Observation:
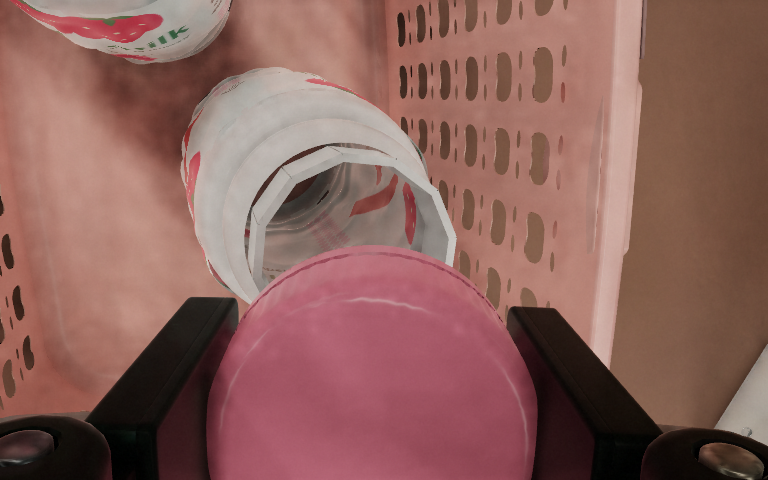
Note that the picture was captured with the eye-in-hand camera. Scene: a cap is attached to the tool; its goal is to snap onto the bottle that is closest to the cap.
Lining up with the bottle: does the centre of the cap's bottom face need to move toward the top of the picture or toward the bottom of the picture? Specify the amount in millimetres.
12.7 mm up

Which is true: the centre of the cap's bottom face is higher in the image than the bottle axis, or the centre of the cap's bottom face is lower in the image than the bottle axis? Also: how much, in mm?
12.7 mm lower

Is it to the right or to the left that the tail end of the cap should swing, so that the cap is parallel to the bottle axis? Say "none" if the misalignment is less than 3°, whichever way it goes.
Right

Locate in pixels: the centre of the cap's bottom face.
(371, 385)

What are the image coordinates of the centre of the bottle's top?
(358, 257)

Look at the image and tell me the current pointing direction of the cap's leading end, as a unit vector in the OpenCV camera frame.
[-0.04, -0.24, 0.97]

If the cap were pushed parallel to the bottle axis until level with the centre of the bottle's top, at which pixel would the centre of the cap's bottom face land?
(344, 332)

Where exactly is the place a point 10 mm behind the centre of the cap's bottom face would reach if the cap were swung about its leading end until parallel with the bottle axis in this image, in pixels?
(389, 420)
